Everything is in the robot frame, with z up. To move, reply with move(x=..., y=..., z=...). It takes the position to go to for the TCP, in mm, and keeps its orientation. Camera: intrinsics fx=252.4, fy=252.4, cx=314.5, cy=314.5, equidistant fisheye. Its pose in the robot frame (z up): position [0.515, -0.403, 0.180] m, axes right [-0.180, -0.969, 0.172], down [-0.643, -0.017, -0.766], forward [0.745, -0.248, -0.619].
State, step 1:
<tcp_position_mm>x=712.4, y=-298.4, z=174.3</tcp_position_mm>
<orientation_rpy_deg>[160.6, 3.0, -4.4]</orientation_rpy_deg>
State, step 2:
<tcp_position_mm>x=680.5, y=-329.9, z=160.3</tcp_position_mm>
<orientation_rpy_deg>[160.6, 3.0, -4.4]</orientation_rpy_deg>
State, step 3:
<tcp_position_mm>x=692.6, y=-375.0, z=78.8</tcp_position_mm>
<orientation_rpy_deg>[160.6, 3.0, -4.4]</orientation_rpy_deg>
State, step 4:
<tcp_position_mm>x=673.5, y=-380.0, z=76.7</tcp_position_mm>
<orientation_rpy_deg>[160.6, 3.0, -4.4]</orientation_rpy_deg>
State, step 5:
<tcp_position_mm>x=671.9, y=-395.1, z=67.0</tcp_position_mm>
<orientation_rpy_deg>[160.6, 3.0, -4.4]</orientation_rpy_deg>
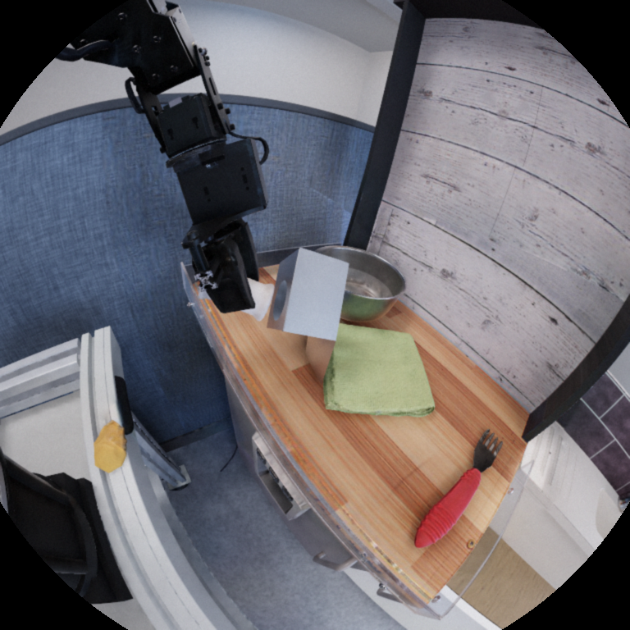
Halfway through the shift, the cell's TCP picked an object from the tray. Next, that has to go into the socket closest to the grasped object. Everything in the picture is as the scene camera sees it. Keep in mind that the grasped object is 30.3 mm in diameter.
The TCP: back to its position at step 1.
move(x=712.4, y=-298.4, z=174.3)

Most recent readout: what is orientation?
[160.6, 3.0, -4.4]
